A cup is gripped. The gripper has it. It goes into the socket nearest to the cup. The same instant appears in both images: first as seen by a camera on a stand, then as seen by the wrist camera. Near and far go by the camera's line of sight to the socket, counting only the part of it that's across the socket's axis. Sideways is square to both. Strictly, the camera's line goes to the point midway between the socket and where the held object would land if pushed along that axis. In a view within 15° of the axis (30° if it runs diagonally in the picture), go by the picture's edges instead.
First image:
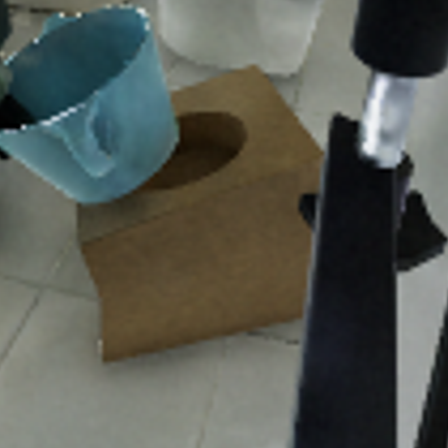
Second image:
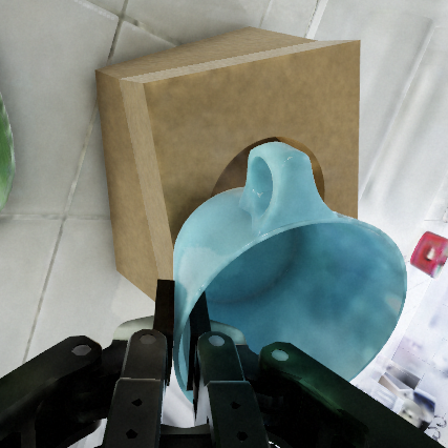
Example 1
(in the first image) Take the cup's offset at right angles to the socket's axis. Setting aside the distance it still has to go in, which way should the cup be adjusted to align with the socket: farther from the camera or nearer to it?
Farther

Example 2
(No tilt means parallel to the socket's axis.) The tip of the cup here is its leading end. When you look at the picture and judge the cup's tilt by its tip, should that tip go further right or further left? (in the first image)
The tip should go further left.

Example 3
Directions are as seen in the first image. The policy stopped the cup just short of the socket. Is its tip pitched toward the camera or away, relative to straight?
Its tip is pitched away from the camera.

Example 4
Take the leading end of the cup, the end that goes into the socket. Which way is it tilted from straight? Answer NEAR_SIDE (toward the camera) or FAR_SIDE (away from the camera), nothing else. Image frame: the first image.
FAR_SIDE

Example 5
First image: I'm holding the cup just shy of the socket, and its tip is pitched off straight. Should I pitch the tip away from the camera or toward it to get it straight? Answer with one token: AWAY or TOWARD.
TOWARD

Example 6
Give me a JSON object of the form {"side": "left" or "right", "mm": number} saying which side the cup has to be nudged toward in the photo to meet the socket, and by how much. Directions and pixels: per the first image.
{"side": "right", "mm": 29.0}
